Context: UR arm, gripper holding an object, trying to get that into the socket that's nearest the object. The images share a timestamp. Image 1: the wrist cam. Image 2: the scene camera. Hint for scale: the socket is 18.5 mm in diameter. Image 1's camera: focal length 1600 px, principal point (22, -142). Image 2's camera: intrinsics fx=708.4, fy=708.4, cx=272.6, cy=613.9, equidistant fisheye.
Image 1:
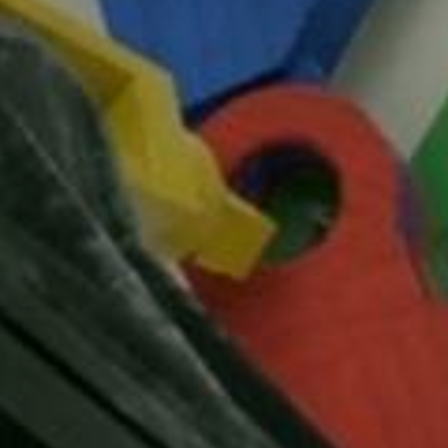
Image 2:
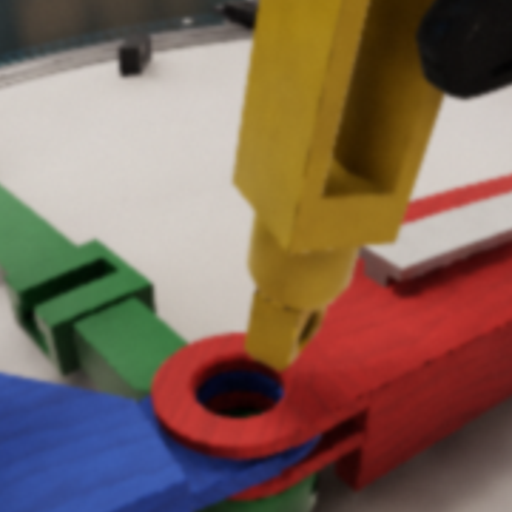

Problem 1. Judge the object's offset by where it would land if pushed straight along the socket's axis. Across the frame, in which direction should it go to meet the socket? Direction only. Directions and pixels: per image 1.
right
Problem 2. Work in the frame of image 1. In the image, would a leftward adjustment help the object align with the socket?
No
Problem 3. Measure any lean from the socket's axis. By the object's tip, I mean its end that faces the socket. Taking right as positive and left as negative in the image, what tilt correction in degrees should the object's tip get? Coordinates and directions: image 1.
-6°
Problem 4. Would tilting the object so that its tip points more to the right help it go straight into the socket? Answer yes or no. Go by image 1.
no
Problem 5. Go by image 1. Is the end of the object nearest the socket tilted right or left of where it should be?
right
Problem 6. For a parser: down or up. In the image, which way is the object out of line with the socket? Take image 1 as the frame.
down
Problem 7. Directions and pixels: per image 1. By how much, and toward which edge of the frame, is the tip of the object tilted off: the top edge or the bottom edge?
6° toward the top edge
